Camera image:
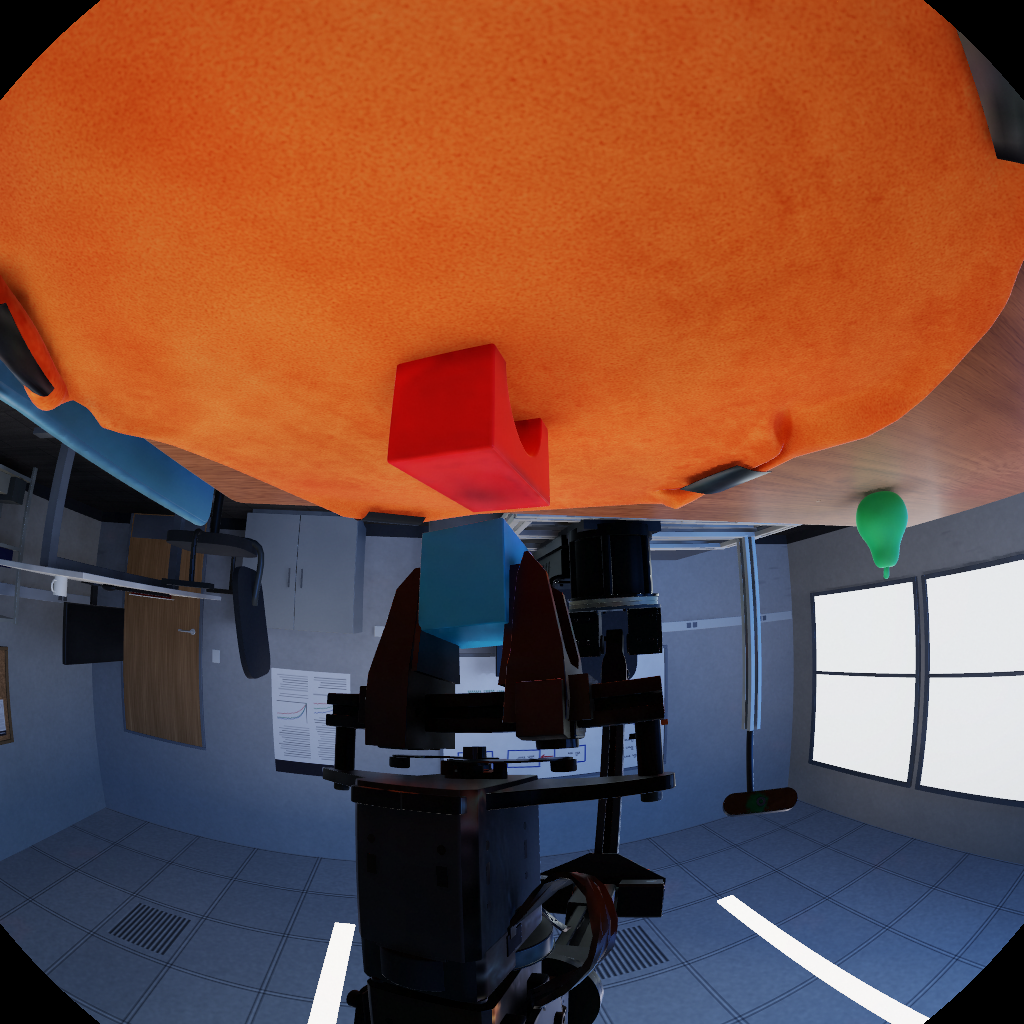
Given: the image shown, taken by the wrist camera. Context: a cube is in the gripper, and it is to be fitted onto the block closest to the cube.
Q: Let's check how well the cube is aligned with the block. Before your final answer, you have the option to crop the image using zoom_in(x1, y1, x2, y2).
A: zoom_in(270, 390, 620, 740)
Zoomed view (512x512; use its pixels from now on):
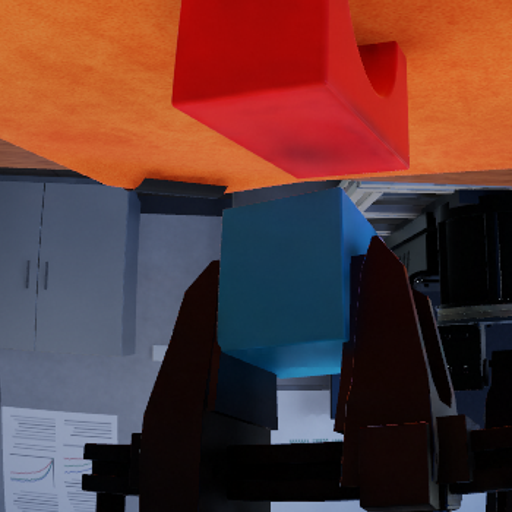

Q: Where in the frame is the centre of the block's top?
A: (308, 143)

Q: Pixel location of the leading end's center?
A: (306, 225)

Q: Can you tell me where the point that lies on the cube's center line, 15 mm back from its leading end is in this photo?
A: (307, 292)

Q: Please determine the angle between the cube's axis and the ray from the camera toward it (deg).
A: 66

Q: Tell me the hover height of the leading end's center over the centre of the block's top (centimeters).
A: 1.5

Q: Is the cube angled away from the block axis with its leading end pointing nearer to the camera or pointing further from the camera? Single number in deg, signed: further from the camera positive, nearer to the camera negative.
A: 14

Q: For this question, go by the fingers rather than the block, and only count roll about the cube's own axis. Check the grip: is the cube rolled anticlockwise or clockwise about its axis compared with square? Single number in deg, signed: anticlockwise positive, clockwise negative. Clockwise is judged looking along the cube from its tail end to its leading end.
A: -1

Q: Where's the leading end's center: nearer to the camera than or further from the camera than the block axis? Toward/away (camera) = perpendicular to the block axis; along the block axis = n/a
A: further

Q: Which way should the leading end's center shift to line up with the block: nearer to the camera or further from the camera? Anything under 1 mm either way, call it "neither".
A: nearer
